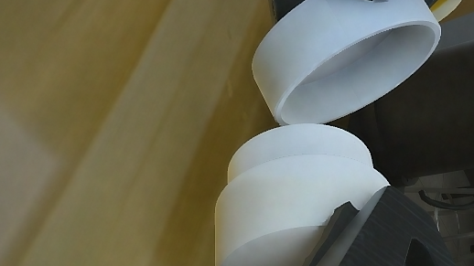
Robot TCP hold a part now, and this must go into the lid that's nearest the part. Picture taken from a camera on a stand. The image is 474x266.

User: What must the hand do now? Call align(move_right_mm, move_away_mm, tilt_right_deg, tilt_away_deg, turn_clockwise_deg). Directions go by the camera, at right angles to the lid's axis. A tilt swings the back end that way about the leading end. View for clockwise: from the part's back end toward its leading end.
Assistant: align(17.9, -9.5, 14, 26, 0)

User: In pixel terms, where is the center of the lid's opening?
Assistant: (357, 80)

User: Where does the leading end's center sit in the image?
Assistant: (299, 172)

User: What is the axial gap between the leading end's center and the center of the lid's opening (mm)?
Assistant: 8.1

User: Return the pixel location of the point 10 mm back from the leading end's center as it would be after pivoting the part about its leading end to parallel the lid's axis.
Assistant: (321, 216)

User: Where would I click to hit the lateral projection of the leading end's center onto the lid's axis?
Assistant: (377, 116)

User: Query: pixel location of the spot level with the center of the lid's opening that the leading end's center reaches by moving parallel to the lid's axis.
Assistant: (282, 138)
